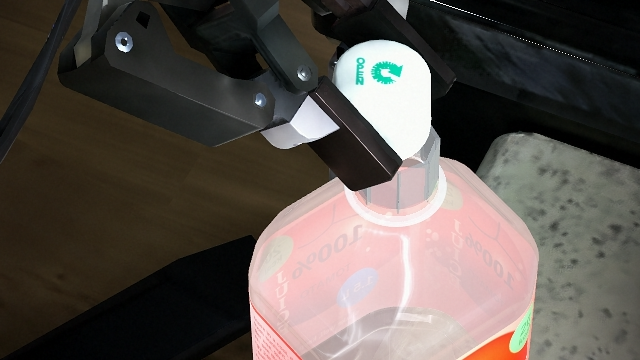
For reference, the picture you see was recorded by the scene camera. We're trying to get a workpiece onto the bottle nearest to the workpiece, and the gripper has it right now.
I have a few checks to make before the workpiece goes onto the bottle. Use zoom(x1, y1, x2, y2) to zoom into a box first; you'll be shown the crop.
zoom(270, 50, 470, 250)
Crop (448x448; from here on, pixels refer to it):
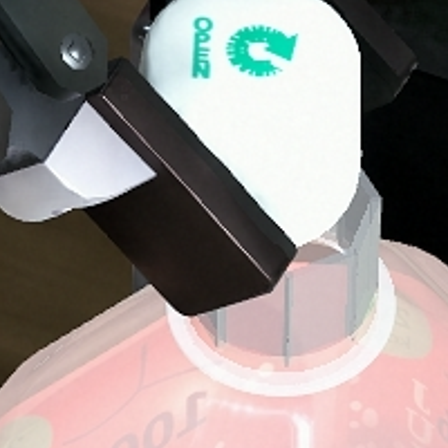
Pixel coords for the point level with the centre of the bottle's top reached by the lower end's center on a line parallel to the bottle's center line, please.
(241, 190)
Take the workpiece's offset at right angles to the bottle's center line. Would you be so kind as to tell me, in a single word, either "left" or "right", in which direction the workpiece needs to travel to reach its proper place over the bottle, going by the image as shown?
right
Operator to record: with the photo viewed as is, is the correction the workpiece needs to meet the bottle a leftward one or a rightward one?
Rightward
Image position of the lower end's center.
(241, 163)
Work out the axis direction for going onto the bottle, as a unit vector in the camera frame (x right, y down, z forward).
[0.01, 0.62, 0.78]
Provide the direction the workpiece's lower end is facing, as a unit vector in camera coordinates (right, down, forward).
[-0.04, 0.60, 0.80]
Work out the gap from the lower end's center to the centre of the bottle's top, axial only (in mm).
6
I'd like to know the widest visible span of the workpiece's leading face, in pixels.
235
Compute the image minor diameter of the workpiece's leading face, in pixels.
183
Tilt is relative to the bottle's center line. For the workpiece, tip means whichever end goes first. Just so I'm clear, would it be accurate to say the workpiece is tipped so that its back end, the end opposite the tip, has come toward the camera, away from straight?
Yes
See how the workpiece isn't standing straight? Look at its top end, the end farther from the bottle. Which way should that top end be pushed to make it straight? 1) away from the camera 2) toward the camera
1
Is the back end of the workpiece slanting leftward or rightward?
It slants rightward.
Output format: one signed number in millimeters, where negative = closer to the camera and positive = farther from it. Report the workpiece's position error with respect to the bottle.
2
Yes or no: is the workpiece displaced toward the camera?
No
